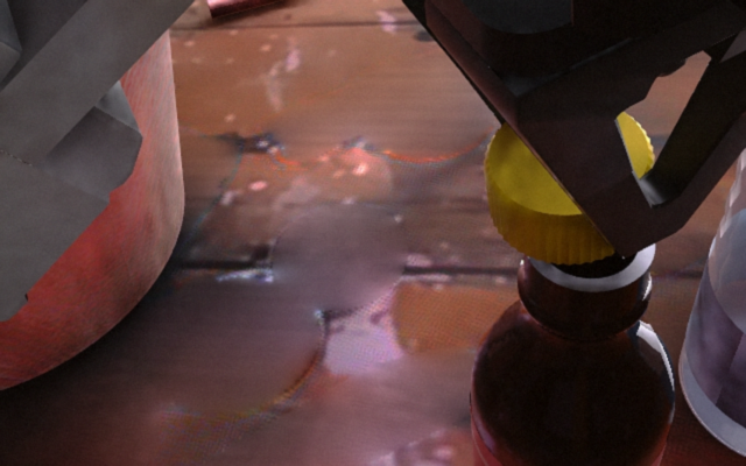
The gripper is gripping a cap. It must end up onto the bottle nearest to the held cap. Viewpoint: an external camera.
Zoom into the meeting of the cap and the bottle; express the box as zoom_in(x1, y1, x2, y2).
zoom_in(420, 80, 730, 390)
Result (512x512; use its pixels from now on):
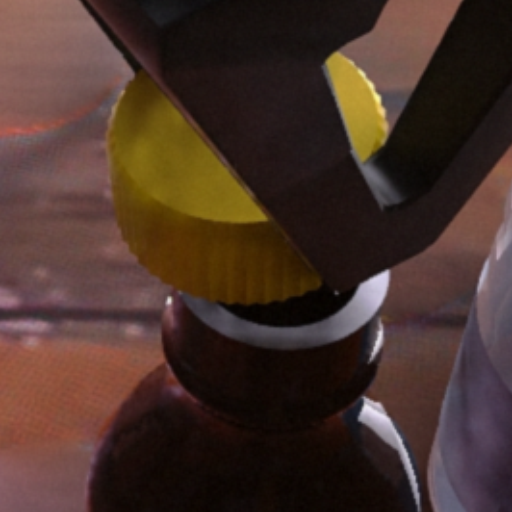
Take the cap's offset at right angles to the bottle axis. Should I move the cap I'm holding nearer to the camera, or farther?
I should move it nearer.
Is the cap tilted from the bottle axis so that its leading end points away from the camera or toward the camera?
Away
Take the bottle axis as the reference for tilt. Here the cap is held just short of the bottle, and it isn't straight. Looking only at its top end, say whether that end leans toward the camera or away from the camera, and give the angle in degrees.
Toward the camera, 4.3°
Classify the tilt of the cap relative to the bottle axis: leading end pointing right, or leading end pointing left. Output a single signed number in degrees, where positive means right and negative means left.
3.9
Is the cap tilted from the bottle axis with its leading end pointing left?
No
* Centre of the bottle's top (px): (278, 263)
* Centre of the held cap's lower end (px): (245, 197)
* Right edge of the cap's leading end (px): (381, 204)
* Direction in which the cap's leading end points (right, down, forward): [0.20, 0.59, 0.78]
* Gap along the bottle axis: 4.4 mm
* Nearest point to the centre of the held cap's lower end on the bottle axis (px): (281, 239)
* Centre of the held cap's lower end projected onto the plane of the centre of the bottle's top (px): (243, 221)
